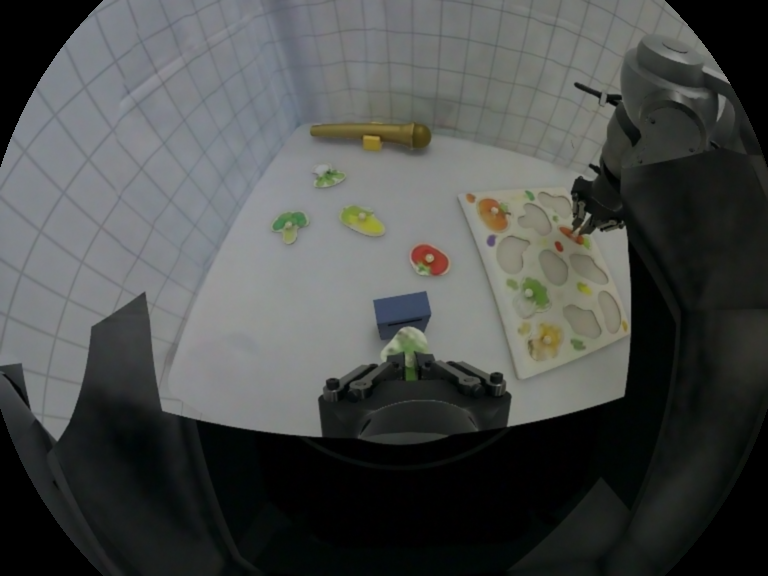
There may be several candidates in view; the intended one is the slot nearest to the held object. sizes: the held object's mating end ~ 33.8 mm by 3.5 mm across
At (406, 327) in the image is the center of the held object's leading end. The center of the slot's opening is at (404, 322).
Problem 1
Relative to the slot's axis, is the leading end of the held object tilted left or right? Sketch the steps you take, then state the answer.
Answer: Leading end at (406, 327)
50 mm back along its center line: (411, 374)
If it were straight, that would be at (416, 379)
The difference has a component of 3.7 px left
At about 1.13 px/mm, that's 3.7 / 1.13 = 3.3 mm
Its tail end leans asin(3.3 / 50) = 4° that way, so its leading end points right
So: Right

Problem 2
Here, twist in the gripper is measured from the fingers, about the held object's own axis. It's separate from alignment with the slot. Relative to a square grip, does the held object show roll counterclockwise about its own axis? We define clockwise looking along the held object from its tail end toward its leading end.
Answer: Yes

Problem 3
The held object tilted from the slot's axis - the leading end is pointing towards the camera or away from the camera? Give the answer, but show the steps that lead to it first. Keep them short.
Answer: If it were straight, the held object would be seen about 76° from end-on
It's seen about 55° from end-on
Its tail end leans 76 - 55 = 21° towards the camera, so its leading end points away from the camera
So: Away

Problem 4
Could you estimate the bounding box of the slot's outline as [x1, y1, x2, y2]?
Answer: [387, 318, 422, 326]

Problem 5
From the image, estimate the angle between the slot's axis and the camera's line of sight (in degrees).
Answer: 75

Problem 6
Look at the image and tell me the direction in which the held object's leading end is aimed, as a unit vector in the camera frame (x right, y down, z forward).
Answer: [-0.04, -0.72, 0.70]

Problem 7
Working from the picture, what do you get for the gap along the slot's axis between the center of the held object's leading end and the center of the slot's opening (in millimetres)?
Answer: 10.6

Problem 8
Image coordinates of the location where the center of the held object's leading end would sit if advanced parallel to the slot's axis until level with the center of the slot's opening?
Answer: (404, 317)
